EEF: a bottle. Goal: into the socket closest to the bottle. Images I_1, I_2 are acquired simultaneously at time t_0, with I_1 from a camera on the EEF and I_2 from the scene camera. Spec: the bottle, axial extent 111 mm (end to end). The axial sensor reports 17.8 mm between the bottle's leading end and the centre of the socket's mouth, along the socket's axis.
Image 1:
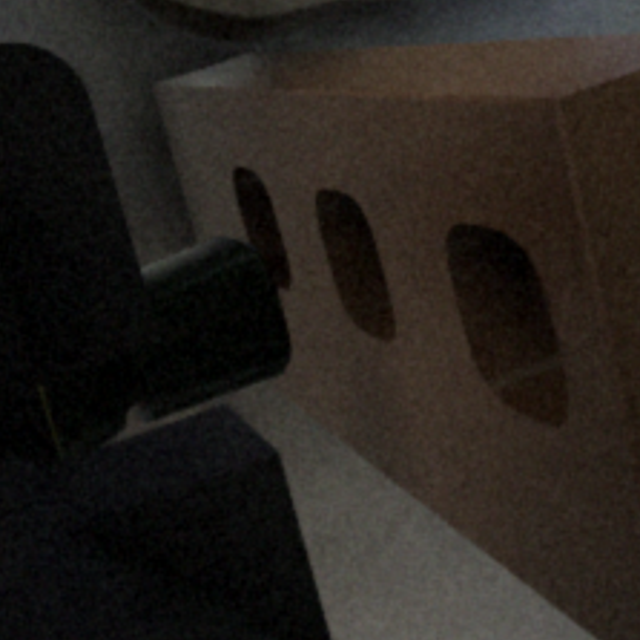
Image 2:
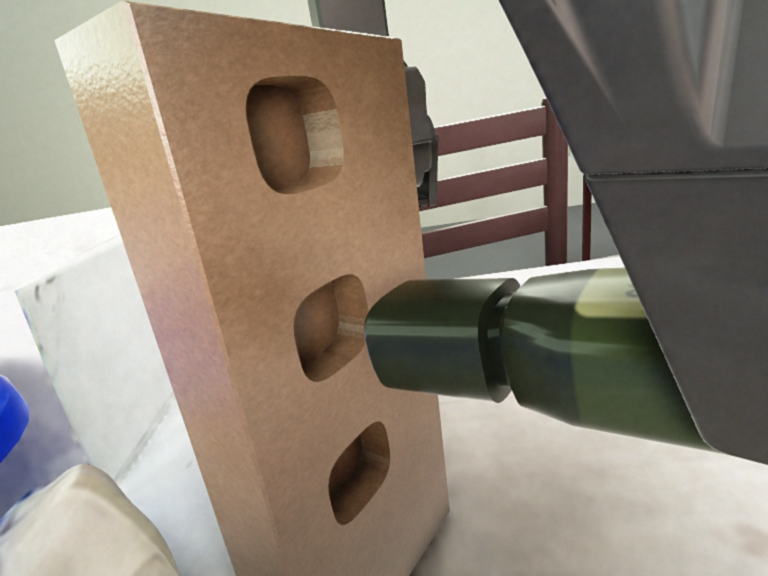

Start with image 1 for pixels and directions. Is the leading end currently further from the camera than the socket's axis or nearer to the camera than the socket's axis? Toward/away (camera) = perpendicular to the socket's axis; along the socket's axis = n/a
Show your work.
Image 1: leading end at (257, 301), socket at (353, 264)
Image 2: leading end at (396, 331), socket at (335, 326)
Let g be the gap along the axis, d the offset away from image 1's camera, and s the offset downward in image 1
s ≈ 0.4 mm
In image 1 it looks 16.1 mm out along the axis: 0.94 g + 0.35 d = 16.1
In image 2 it looks -1.5 mm across the axis (down is positive): 0.65 d - 0.76 s = -1.5
Solving: g = 17.8 mm, d = -1.8 mm
=> Nearer
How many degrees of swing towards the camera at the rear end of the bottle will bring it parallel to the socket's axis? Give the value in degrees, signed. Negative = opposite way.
-7
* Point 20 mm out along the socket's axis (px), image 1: (242, 304)
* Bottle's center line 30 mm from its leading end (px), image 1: (87, 367)
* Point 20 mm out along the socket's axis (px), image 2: (406, 340)
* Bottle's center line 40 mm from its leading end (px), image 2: (598, 343)
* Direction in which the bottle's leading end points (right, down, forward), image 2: [-0.78, 0.01, 0.63]
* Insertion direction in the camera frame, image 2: [-0.81, -0.10, 0.57]
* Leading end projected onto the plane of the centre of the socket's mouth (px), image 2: (334, 320)
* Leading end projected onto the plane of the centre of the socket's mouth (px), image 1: (358, 265)
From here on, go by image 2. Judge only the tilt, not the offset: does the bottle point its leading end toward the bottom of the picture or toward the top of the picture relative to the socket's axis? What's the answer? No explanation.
Down
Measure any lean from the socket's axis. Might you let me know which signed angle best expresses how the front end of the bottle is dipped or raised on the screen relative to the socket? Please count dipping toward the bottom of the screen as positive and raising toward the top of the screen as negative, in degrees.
+5°
